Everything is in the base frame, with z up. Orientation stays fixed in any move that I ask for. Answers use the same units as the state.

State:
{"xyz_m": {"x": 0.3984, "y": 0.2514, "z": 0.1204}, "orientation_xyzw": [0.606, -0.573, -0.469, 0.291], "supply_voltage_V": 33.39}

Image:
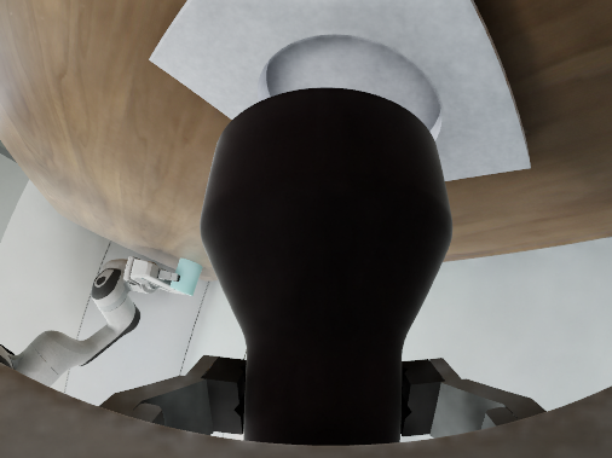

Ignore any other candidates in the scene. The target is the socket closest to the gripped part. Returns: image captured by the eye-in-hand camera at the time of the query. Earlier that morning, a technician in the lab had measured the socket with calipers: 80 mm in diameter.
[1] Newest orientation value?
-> [0.606, -0.573, -0.469, 0.291]

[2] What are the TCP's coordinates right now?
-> {"x": 0.3984, "y": 0.2514, "z": 0.1204}

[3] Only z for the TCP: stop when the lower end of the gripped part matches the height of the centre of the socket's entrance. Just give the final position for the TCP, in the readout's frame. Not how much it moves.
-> {"x": 0.3984, "y": 0.2514, "z": 0.0870}
